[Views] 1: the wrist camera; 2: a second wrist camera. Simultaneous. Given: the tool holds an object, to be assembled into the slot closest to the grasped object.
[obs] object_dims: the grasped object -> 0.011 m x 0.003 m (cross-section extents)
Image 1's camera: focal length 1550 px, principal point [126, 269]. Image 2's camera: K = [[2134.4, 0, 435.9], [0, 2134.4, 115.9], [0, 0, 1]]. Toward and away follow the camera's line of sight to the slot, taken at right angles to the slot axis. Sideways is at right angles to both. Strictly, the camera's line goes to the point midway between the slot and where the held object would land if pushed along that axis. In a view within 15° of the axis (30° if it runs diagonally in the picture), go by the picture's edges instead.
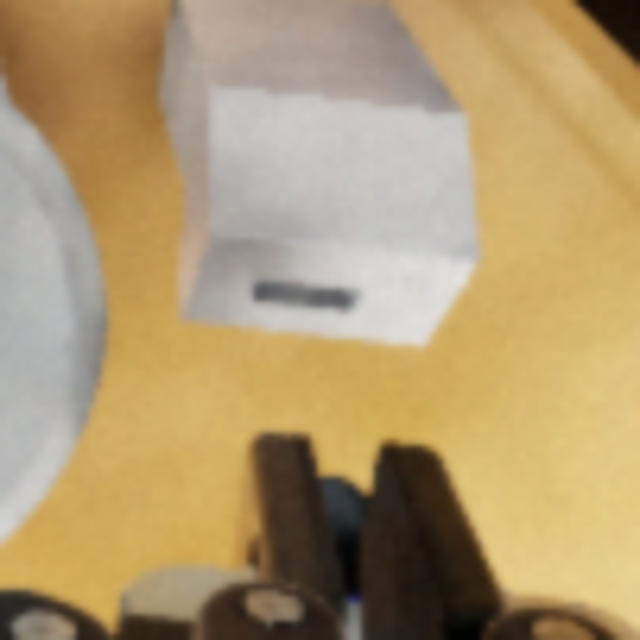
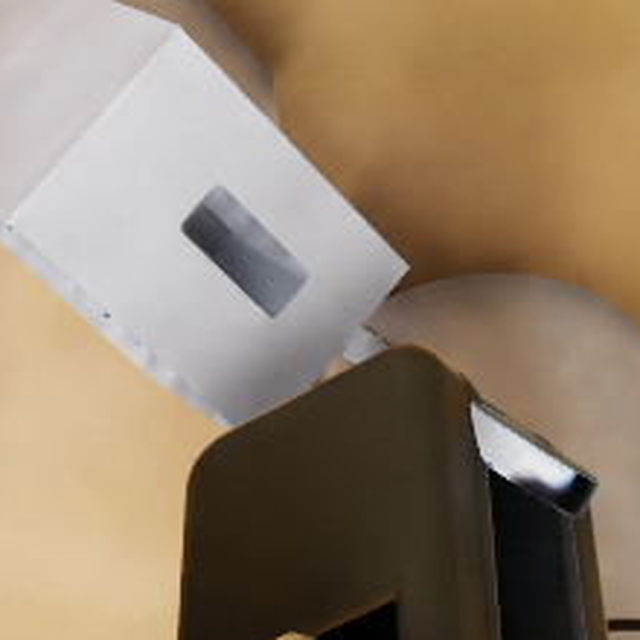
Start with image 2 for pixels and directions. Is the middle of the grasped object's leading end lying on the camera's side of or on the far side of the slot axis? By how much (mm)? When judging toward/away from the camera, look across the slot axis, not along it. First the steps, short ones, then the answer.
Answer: Image 2: leading end at [375, 351], slot at [246, 251]
Image 1: leading end at [327, 480], slot at [305, 296]
Let g be the gap along the axis, d the offset away from image 2's camera, and s the offset downward in image 2
s ≈ 1.9 mm
In image 2 it looks 12.0 mm out along the axis: 0.53 g + 0.85 d - 0.01 s = 12.0
In image 1 it looks 21.4 mm out along the axis: 0.86 g - 0.01 d - 0.51 s = 21.4
Solving: g = 26.0 mm, d = -2.1 mm
=> 2.1 mm to the camera's side
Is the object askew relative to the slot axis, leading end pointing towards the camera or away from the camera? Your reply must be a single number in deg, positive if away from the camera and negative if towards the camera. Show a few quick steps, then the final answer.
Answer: If it were straight, the object would be seen about 36° from end-on
It's seen about 40° from end-on
Its rear end leans 40 - 36 = 4° away from the camera, so its leading end points towards the camera
=> -4
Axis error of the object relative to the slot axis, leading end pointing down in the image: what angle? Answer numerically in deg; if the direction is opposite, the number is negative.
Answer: -4
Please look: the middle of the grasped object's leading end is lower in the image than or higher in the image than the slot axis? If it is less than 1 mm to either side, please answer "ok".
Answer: lower
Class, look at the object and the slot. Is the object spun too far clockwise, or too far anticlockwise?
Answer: anticlockwise
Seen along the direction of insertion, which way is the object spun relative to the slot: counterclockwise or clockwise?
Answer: It's spun counterclockwise.
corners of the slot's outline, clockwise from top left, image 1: [257, 279], [362, 291], [351, 312], [248, 301]
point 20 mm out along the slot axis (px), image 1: [308, 439]
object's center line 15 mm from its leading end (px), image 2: [488, 432]
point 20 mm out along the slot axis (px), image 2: [365, 316]
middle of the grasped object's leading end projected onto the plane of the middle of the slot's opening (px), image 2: [217, 261]
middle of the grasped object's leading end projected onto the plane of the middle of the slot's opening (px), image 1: [322, 288]
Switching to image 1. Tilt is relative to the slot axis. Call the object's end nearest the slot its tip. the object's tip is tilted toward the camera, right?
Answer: no
